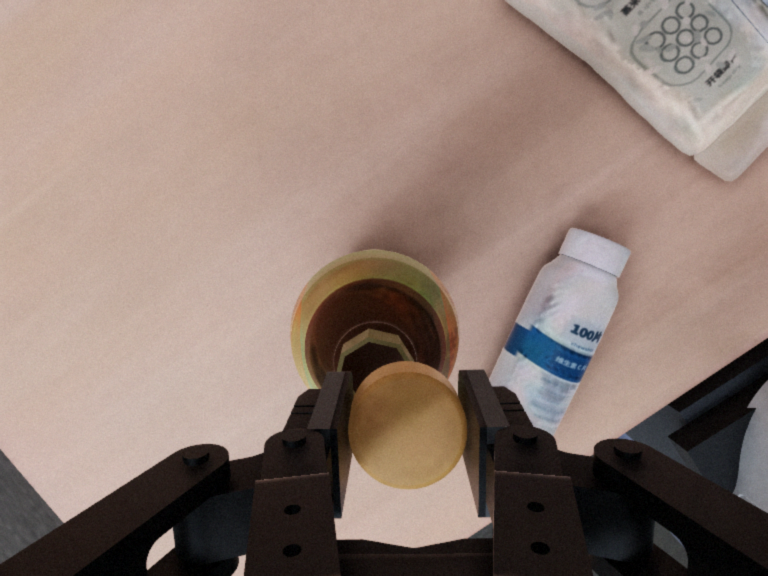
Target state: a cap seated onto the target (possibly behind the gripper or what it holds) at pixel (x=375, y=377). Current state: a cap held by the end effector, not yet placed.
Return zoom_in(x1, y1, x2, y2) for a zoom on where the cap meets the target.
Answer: zoom_in(280, 270, 500, 490)
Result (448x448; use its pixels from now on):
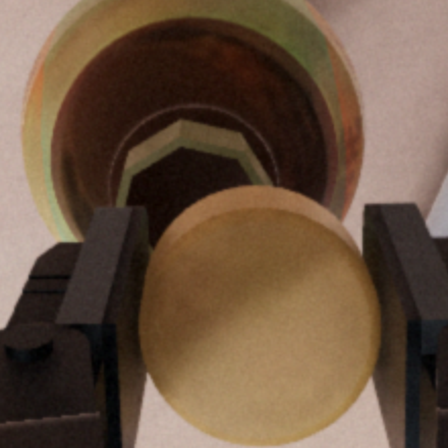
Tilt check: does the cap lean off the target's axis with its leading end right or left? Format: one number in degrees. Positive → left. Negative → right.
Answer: -1
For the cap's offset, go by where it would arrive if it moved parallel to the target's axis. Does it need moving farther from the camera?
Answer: No.
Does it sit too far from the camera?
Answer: Yes.
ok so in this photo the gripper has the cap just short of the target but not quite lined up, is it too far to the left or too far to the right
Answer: too far to the right
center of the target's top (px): (193, 219)
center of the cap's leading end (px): (256, 294)
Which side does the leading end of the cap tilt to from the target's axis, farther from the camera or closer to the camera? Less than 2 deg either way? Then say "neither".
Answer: farther
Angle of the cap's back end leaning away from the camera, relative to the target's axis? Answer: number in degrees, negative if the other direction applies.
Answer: -5
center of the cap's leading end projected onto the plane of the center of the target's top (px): (251, 256)
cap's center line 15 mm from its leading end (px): (258, 329)
